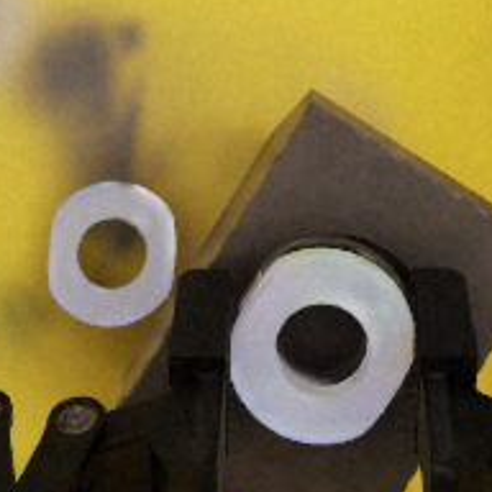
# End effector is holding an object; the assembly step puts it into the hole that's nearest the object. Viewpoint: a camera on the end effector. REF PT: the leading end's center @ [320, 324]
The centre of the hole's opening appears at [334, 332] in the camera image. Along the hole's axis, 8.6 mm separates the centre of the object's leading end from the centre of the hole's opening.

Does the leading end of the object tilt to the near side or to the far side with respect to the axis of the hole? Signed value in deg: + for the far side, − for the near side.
-3

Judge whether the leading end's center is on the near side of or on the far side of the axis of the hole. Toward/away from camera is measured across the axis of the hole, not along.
near side

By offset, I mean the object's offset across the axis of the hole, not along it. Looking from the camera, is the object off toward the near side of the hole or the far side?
Near side

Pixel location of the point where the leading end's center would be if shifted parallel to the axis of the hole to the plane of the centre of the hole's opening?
[320, 306]

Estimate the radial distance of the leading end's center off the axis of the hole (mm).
5 mm
